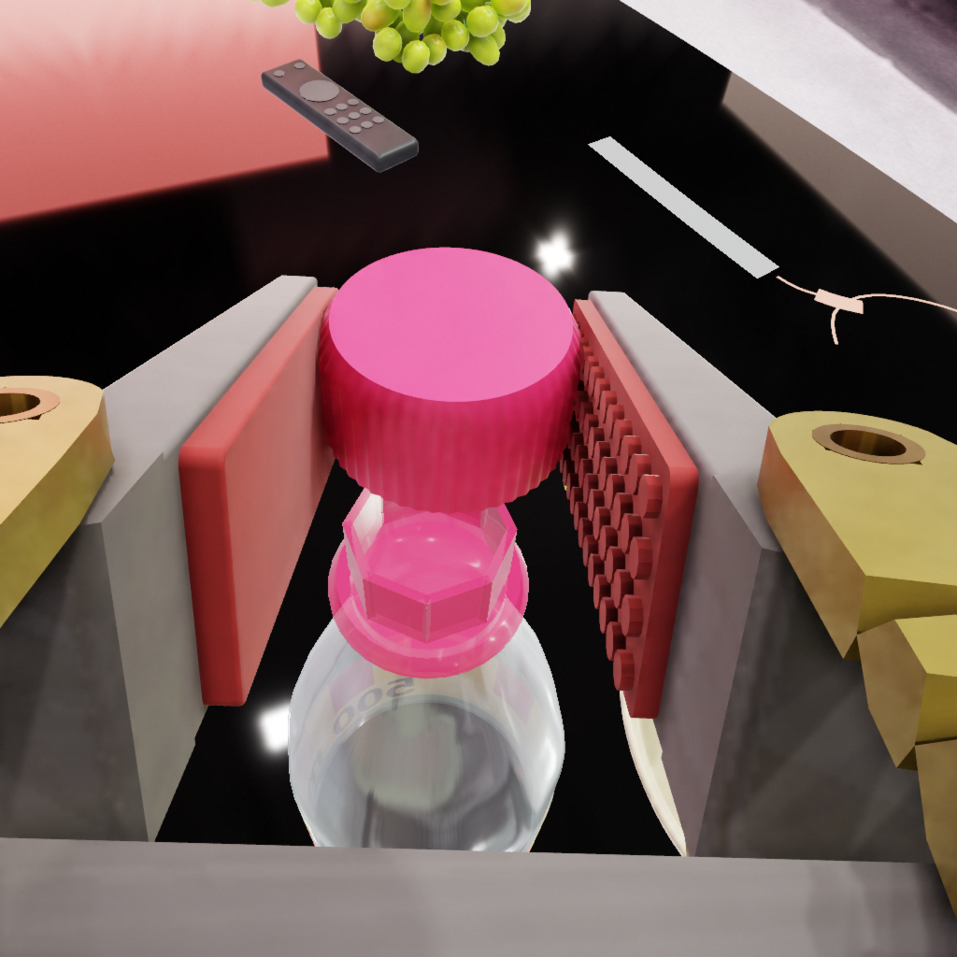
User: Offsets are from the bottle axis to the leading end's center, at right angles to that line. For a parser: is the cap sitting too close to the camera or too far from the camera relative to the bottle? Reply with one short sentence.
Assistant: It is too far from the camera.
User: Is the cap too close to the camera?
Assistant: No.
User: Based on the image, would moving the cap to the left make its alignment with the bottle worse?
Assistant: No
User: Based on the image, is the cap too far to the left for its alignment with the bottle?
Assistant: No
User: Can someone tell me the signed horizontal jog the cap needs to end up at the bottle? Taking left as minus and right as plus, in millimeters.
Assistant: -1.9 mm
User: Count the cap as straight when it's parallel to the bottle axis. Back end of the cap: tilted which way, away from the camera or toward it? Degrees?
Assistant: Away from the camera, 5°
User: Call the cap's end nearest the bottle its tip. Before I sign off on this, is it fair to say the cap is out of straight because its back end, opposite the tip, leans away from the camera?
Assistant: Yes
